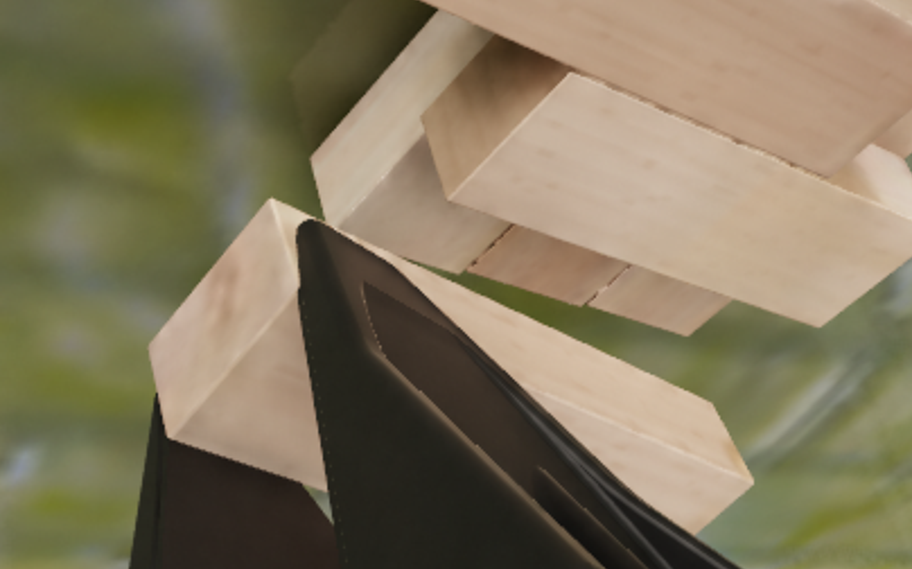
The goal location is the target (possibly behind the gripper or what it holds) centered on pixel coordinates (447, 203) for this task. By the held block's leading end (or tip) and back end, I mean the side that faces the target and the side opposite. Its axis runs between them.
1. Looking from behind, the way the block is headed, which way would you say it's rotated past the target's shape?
Clockwise.
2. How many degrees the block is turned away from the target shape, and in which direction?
4° clockwise
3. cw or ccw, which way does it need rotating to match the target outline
ccw
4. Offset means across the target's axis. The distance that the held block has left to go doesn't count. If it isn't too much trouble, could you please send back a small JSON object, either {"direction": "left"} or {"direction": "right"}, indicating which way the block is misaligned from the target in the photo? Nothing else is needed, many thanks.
{"direction": "left"}
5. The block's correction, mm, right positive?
6 mm
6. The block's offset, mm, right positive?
-6 mm
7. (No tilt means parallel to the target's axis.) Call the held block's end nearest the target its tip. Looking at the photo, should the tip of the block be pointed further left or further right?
It should be pointed further right.
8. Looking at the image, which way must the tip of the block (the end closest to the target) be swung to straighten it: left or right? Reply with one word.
right
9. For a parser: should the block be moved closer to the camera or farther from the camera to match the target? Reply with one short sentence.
It should be moved farther from the camera.
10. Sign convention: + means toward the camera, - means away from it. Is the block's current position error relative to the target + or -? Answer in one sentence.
The error is +.
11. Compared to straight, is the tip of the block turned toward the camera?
No
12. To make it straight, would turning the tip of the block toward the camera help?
Yes
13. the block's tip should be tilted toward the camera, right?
yes
